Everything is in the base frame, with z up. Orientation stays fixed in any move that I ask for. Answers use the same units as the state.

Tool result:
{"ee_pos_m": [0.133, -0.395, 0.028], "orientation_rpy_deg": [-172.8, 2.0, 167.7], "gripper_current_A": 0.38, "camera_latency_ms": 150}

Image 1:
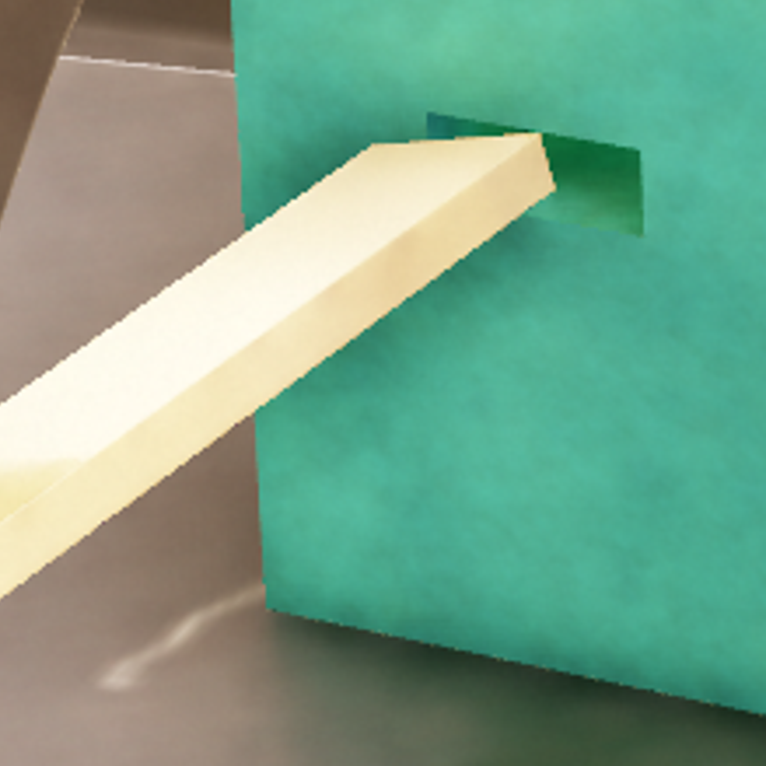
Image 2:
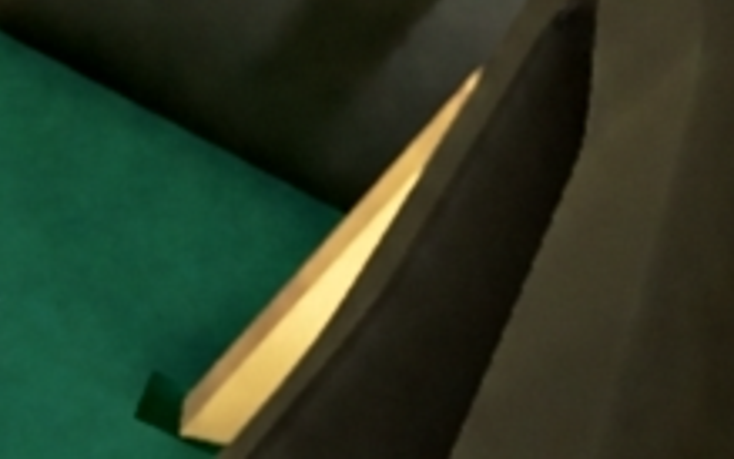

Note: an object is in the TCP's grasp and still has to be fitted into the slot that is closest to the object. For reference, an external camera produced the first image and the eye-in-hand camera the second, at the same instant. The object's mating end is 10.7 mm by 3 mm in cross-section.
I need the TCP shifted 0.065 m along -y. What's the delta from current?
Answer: [0.000, -0.065, 0.000]
